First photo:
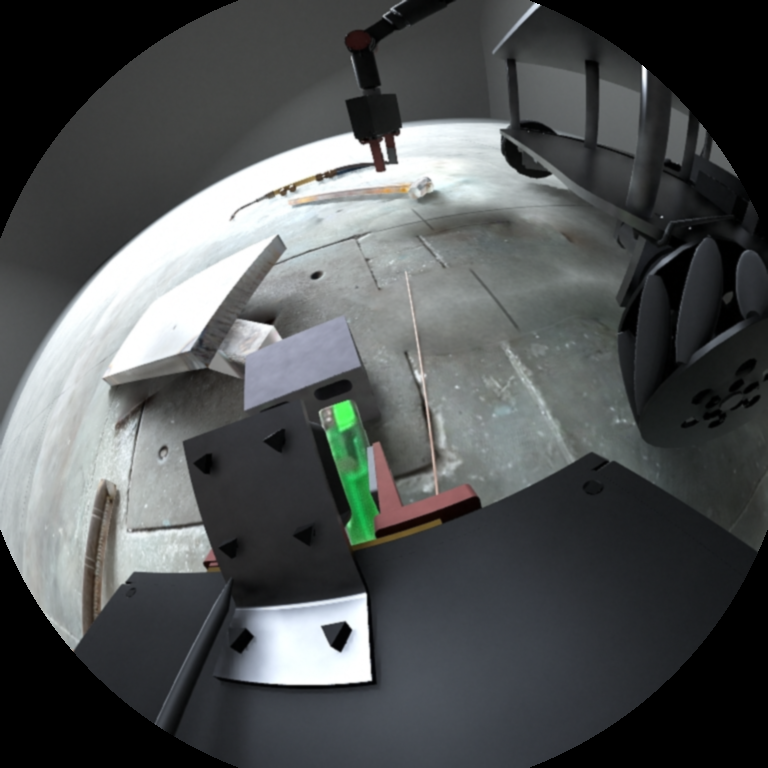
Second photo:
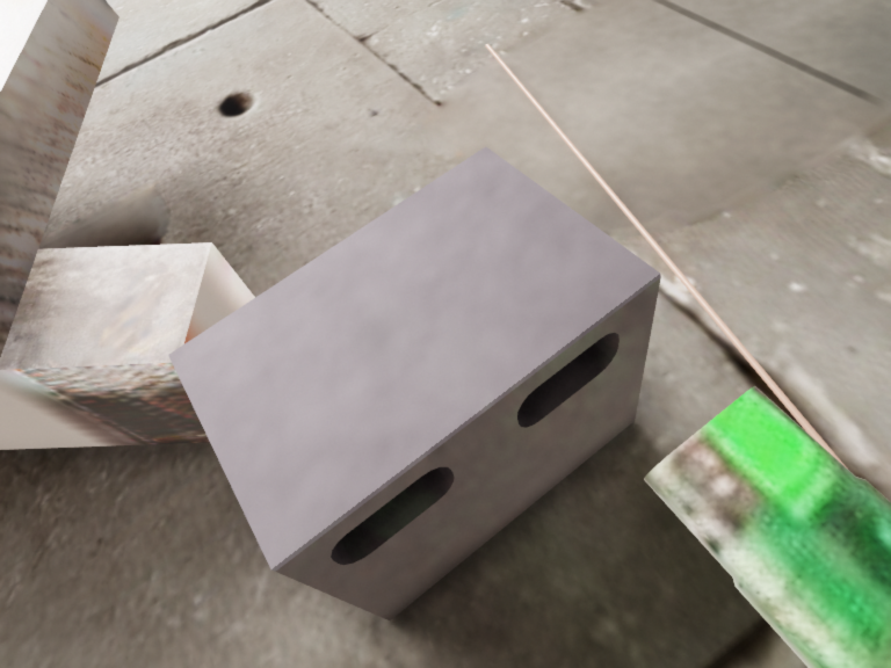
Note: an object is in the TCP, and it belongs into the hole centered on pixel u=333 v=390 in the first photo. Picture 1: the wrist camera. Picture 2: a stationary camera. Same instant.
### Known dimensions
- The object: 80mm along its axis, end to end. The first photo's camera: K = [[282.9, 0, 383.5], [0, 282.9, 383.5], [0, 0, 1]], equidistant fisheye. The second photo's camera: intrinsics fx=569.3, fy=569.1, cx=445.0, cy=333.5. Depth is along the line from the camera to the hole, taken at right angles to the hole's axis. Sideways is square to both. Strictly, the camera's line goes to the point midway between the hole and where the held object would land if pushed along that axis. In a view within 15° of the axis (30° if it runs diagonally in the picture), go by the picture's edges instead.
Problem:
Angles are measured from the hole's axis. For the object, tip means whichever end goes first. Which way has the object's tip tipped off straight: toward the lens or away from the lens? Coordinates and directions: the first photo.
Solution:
Toward the lens, by 7°.
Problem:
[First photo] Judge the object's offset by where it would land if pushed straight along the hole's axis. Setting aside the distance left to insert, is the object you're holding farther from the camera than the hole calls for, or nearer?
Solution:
Nearer
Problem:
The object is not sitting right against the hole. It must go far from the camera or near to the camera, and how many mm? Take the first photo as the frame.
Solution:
Far from the camera, by 16 mm.
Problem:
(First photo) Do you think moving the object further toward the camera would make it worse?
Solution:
Yes
